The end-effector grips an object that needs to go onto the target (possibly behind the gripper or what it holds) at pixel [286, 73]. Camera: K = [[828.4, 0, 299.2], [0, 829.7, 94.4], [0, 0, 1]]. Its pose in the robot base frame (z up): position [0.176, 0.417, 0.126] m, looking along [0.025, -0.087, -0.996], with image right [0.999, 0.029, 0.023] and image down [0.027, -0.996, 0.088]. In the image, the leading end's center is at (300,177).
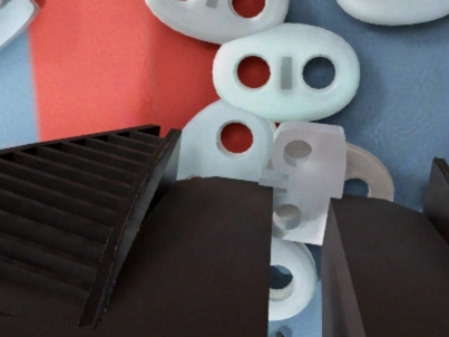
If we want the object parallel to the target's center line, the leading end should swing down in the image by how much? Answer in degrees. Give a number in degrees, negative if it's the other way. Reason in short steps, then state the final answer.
Leading end at (300,177)
10 mm back along its center line: (300,209)
If it were straight, that would be at (302,191)
The difference has a component of 18.6 px down in the image
At about 7.22 px/mm, that's 18.6 / 7.22 = 2.6 mm
Its tail end leans asin(2.6 / 10) = 15° that way, so its leading end points up in the image
Final answer: 15

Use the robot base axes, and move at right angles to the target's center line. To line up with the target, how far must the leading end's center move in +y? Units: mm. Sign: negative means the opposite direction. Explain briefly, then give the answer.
Move right ≈ -2.1 mm, along [1.00, 0.03, 0.00]
Move down in the image ≈ -15.2 mm, along [0.03, -1.00, 0.00]
y: -2.1 × 0.03 + -15.2 × -1.0 = 15.1 mm
Final answer: 15.1

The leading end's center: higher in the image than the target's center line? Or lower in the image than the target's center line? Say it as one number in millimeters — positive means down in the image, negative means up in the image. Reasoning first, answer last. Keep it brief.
Leading end at (300,177), target at (286,73)
Gap along the axis ≈ 4.6 mm
Pushed straight on, it lands at (300,171)
Its miss has a component of 98.7 px down in the image
Scale that way ≈ 6.5 px/mm
Offset = 98.7 / 6.5 = 15.2 mm
Final answer: 15.2

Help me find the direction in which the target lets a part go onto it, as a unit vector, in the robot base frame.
[0.00, 0.00, -1.00]

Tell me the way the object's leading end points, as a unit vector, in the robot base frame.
[0.02, 0.26, -0.97]

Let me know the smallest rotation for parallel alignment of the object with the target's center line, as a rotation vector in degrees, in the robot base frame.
[-15, 1, 0]

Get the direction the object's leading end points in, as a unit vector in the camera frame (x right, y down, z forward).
[0.01, -0.34, 0.94]
